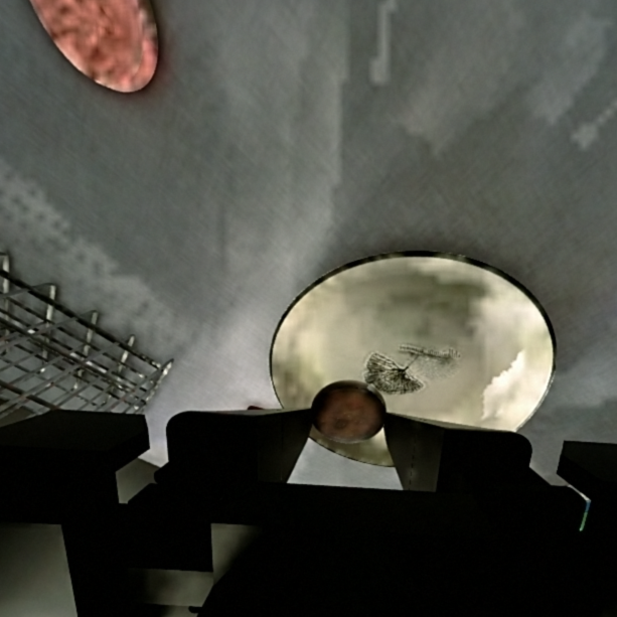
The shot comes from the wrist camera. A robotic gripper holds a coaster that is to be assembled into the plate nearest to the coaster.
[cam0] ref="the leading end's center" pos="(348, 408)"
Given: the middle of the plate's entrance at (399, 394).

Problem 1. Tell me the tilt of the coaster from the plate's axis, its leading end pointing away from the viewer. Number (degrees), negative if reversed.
+7
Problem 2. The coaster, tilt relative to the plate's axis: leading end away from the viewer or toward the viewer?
away
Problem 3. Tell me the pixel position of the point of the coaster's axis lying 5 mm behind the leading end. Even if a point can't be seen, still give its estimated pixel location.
(348, 414)
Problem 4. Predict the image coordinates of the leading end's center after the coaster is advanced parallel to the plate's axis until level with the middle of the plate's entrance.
(351, 393)
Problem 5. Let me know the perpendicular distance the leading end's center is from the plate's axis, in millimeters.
32.6 mm
